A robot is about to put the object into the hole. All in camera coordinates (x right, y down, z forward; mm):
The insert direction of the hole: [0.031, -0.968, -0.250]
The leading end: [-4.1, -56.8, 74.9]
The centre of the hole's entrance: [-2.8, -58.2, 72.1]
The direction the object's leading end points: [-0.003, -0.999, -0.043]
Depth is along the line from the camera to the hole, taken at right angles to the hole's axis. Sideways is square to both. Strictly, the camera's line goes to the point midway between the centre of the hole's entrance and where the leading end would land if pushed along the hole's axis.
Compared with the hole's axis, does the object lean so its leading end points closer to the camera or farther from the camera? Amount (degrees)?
farther, 12°

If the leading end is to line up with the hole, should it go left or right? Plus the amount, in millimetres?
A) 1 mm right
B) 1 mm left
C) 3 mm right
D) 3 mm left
A

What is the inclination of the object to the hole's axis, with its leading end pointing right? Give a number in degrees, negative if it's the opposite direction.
-1

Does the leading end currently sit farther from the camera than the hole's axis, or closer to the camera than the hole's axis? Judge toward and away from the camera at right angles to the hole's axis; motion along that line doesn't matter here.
farther
